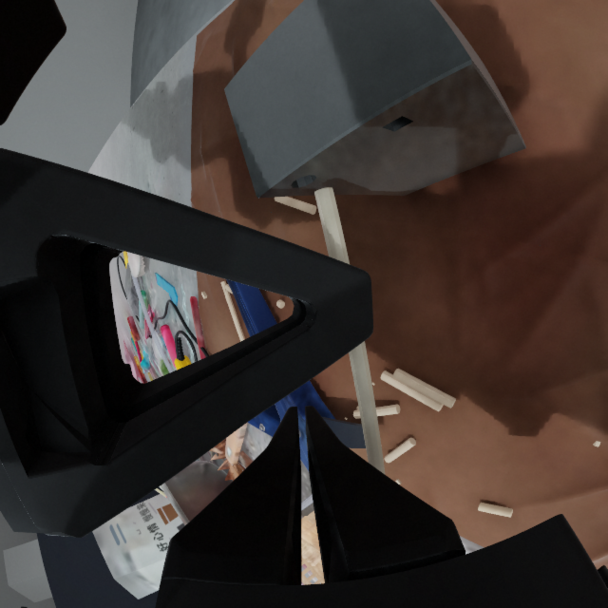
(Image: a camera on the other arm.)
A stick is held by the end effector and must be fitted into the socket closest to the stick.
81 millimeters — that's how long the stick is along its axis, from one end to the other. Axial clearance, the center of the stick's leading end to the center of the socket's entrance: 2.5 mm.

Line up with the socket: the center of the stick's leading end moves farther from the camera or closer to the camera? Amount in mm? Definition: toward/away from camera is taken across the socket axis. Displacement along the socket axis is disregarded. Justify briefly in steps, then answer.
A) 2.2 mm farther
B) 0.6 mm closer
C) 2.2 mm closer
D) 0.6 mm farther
Leading end at [323, 189], socket at [303, 181]
Gap along the axis ≈ 2.5 mm
Pushed straight in, it lands at [319, 179]
Its miss has a component of 3.0 px farther from the camera
Scale that way ≈ 1.37 px/mm
Offset = 3.0 / 1.37 = 2.2 mm
=> C

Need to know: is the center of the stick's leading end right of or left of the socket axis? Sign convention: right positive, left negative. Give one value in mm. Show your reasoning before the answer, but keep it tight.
Leading end at [323, 189], socket at [303, 181]
Gap along the axis ≈ 2.5 mm
Pushed straight in, it lands at [319, 179]
Its miss has a component of 15.9 px right
Scale that way ≈ 4.56 px/mm
Offset = 15.9 / 4.56 = 3.5 mm
=> +3.5

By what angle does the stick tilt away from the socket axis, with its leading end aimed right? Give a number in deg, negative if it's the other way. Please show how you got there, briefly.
Leading end at [323, 189]
50 mm back along its center line: [365, 395]
If it were straight, that would be at [387, 400]
The difference has a component of 20.2 px left
At about 4.14 px/mm, that's 20.2 / 4.14 = 4.9 mm
Its tail end leans asin(4.9 / 50) = 6° that way, so its leading end points right
=> +6

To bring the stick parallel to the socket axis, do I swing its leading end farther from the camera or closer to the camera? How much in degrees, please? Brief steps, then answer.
If it were straight, the stick would be seen about 74° from end-on
It's seen about 81° from end-on
Its tail end leans 81 - 74 = 7° farther from the camera, so its leading end points closer to the camera
=> Farther, 7 deg

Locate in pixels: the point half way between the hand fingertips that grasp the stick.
[364, 302]

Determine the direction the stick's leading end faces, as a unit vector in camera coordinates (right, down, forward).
[-0.22, -0.96, -0.18]

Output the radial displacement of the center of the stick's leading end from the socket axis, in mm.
4.1 mm
